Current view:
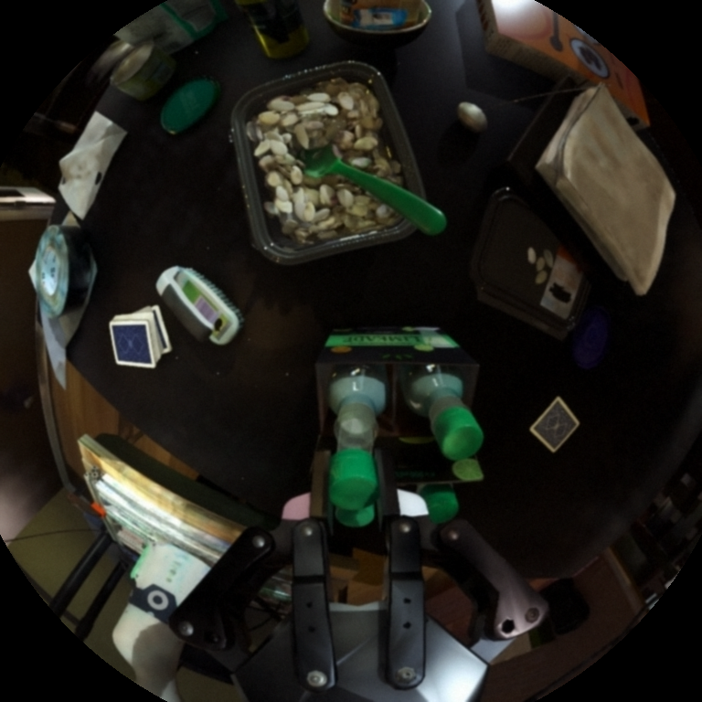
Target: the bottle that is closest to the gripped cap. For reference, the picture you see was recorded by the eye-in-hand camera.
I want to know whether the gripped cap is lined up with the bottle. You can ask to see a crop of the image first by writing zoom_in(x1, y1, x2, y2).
zoom_in(310, 410, 420, 520)
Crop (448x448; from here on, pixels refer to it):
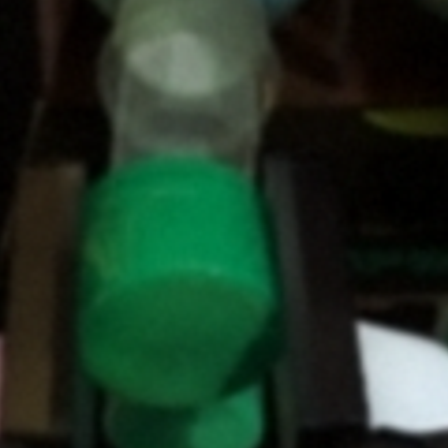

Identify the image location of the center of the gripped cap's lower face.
[172, 230]

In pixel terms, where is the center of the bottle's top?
[183, 161]

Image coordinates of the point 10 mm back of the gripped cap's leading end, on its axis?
[176, 285]

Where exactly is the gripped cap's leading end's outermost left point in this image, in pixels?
[73, 228]

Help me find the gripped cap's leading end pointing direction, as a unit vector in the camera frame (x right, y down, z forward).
[-0.04, -0.30, 0.95]

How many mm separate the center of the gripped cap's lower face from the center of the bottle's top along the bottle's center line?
10.4 mm

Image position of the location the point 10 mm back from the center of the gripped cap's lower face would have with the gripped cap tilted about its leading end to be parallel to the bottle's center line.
[168, 285]

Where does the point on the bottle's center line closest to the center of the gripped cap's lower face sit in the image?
[180, 212]

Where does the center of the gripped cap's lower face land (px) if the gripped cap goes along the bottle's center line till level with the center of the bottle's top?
[175, 178]

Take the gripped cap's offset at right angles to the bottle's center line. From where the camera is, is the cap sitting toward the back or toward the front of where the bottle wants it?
back

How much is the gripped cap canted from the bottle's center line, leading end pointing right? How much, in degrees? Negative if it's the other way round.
-5

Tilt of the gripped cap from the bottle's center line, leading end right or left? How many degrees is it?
5 deg left
